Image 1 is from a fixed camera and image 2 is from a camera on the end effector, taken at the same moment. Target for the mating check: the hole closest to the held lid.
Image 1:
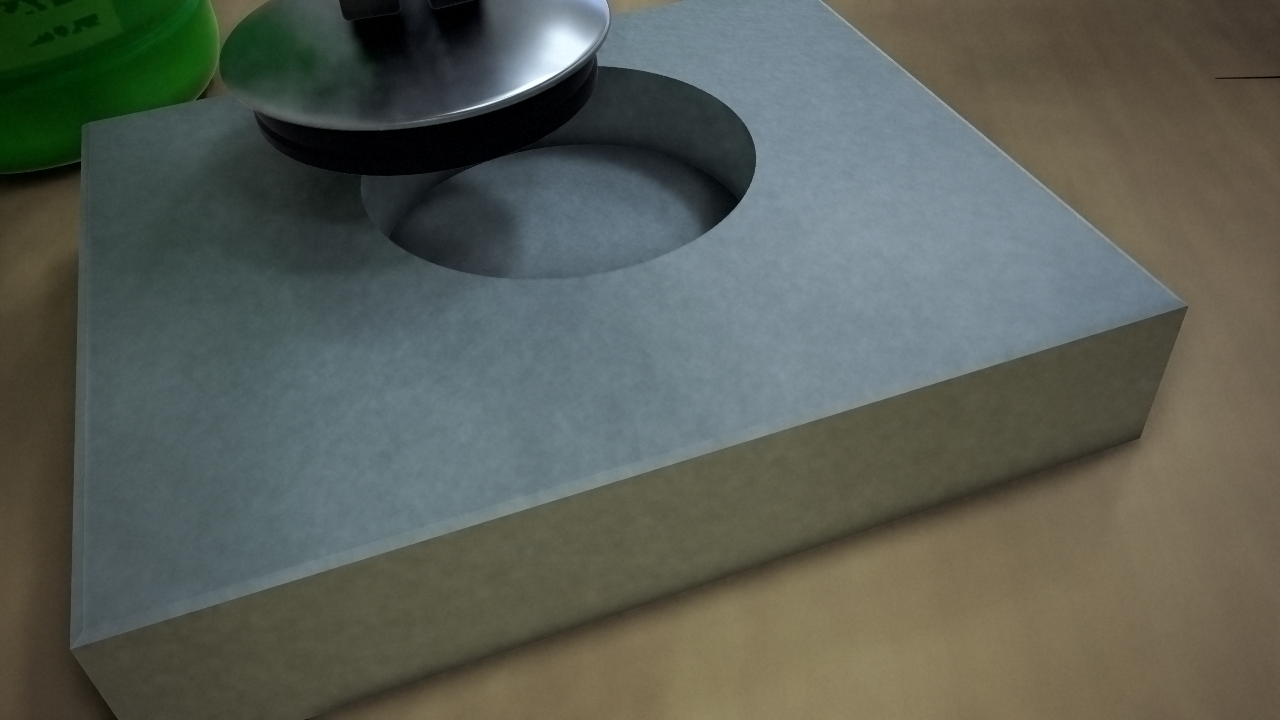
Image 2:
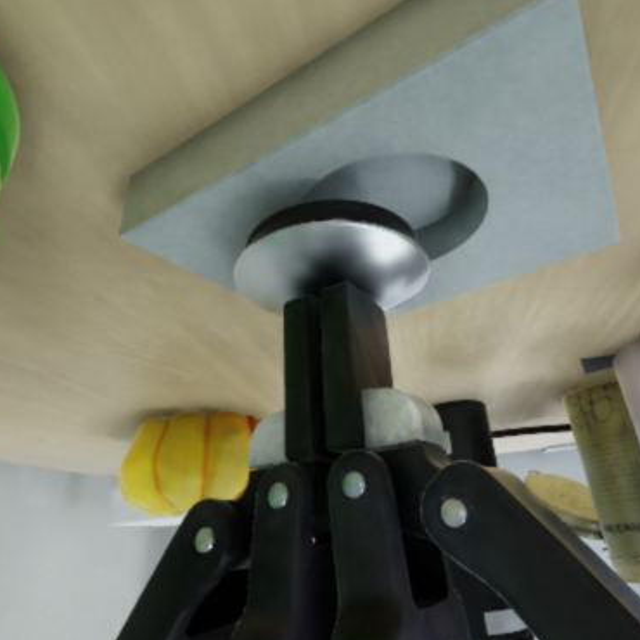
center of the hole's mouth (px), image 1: [558, 158]
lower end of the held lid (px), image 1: [429, 86]
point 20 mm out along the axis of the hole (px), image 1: [543, 21]
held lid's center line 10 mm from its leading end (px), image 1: [415, 16]
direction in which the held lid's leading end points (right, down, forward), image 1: [0.06, 0.75, 0.66]
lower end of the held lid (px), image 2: [333, 253]
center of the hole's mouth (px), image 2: [392, 222]
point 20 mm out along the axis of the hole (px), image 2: [401, 283]
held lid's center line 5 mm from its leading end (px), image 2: [333, 269]
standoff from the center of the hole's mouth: 9.5 mm
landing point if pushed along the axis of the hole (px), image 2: [330, 225]
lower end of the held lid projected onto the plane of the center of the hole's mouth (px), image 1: [441, 148]
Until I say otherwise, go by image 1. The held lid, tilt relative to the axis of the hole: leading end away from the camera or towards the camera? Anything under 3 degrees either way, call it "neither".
neither
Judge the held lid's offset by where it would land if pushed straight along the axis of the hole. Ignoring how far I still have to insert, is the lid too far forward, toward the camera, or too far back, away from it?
It's too far back.
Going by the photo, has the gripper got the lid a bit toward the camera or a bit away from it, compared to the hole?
A bit away from the camera, 6.9 mm.
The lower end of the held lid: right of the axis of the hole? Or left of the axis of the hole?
left
